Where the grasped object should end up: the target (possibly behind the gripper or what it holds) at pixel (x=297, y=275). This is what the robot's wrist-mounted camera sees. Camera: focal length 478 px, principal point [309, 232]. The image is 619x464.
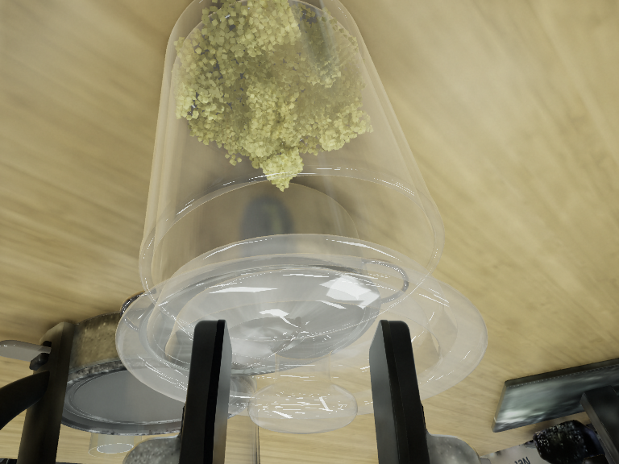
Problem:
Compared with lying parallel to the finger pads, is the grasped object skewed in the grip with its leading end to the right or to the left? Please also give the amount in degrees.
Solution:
0°

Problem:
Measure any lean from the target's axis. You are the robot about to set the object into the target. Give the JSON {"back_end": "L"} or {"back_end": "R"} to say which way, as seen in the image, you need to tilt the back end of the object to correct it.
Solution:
{"back_end": "R"}

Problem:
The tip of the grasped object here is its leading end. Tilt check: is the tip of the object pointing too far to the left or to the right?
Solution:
right

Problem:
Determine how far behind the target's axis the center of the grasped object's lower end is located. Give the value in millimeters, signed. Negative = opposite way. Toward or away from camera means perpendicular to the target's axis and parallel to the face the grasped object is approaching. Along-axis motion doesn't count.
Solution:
0.4

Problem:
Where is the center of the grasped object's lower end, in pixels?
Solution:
[302, 312]

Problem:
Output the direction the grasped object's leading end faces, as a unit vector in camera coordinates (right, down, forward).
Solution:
[-0.01, -0.80, 0.60]

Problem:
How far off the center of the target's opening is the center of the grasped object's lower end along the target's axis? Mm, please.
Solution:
11.7 mm

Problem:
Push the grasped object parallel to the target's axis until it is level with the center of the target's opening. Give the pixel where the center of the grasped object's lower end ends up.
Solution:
[297, 276]

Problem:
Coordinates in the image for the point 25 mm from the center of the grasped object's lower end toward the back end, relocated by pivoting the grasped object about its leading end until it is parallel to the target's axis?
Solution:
[316, 404]

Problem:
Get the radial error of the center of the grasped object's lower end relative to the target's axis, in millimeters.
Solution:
0.4 mm
